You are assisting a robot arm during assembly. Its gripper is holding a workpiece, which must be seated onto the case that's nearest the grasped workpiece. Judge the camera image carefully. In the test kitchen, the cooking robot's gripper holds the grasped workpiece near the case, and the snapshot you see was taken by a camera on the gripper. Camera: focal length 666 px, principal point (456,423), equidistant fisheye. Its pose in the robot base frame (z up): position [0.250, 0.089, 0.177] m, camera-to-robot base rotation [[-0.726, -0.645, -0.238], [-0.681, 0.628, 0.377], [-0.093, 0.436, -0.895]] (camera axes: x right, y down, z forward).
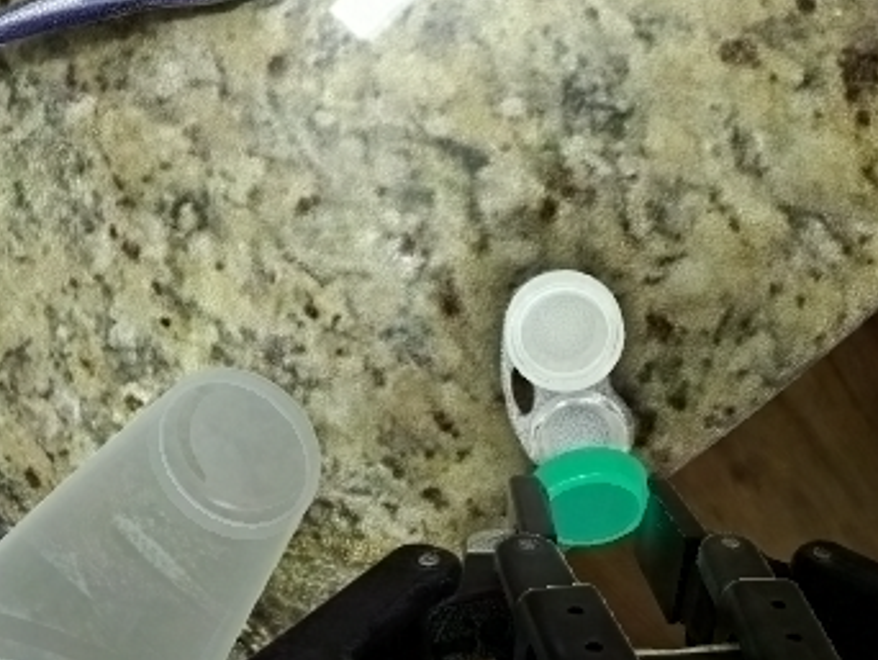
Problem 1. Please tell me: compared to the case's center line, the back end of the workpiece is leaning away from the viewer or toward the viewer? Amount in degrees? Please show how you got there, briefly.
If it were straight, the workpiece would be seen about 32° from end-on
It's seen about 52° from end-on
Its back end leans 52 - 32 = 20° away from the viewer, so its leading end points toward the viewer
So: Away, 20°
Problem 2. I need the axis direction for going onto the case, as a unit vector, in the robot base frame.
[0.00, 0.00, -1.00]
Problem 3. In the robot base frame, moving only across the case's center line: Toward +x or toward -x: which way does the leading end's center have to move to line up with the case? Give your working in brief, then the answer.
Move to the right ≈ 0.0 mm, along [-0.56, -0.83, 0.00]
Move away from the viewer ≈ -3.8 mm, along [-0.83, 0.56, 0.00]
x: 0.0 × -0.56 + -3.8 × -0.83 = 3.2 mm
So: +x
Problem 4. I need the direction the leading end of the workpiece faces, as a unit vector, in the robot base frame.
[0.29, -0.20, -0.94]
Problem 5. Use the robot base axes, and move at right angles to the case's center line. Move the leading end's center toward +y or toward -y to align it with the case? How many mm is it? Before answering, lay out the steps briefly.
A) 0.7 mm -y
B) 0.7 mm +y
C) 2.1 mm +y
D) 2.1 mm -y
Move to the right ≈ 0.0 mm, along [-0.56, -0.83, 0.00]
Move away from the viewer ≈ -3.8 mm, along [-0.83, 0.56, 0.00]
y: 0.0 × -0.83 + -3.8 × 0.56 = -2.1 mm
So: D
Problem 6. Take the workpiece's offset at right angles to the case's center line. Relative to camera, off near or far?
Far
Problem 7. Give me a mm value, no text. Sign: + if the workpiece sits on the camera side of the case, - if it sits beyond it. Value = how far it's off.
-3.8
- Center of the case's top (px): (580,443)
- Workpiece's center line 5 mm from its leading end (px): (589,502)
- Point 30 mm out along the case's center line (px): (589,502)
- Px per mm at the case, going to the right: 3.6
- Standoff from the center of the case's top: 16.7 mm
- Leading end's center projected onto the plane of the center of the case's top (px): (582,455)
